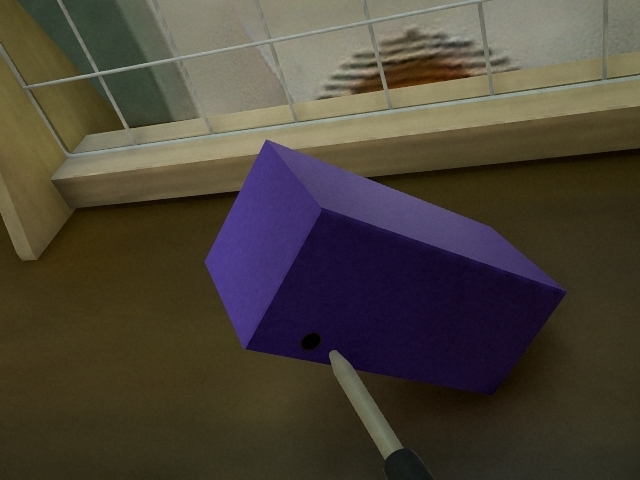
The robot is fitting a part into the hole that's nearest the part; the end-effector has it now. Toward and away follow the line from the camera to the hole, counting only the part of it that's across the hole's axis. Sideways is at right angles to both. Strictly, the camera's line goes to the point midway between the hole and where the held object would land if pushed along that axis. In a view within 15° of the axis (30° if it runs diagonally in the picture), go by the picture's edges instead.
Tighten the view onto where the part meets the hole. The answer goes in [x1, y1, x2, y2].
[260, 270, 420, 430]
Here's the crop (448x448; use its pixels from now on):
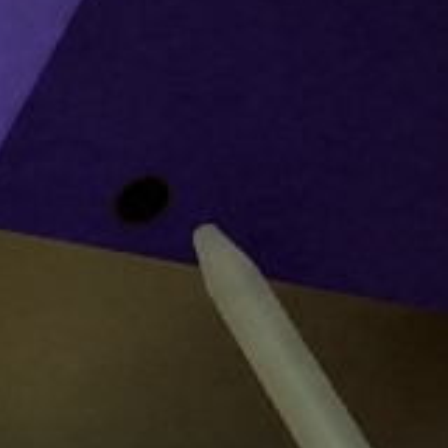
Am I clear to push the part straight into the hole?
No. Swing the part's tail end 2° nearer to the camera, pivoting on its leading end. Shift the part 3.3 mm to the left and 2.0 mm further from the camera. Then push it straight in.
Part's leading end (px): x=204, y=234
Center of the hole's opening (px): x=142, y=200
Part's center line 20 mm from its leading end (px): x=302, y=393
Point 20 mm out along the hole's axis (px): x=225, y=343
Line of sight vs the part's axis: 49°
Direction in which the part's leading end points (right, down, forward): [-0.38, -0.53, 0.76]
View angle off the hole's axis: 45°
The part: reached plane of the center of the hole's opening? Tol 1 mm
No
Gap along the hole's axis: 9.6 mm
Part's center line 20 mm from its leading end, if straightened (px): x=298, y=388
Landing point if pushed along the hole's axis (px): x=165, y=169
